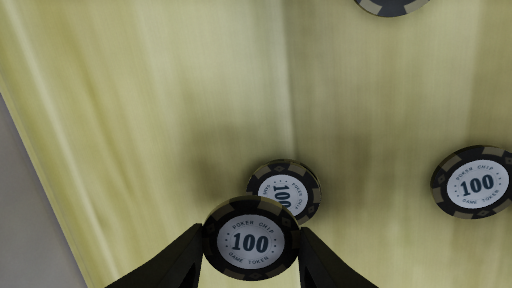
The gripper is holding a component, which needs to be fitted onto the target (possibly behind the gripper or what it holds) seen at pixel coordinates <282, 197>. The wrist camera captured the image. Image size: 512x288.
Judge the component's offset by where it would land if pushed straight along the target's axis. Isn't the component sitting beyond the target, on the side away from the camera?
No
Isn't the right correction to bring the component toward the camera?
No
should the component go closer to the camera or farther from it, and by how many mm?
farther from the camera, 2.3 mm
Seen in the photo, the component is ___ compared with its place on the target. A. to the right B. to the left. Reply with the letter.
B
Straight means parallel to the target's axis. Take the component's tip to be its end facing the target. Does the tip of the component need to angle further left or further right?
Further right
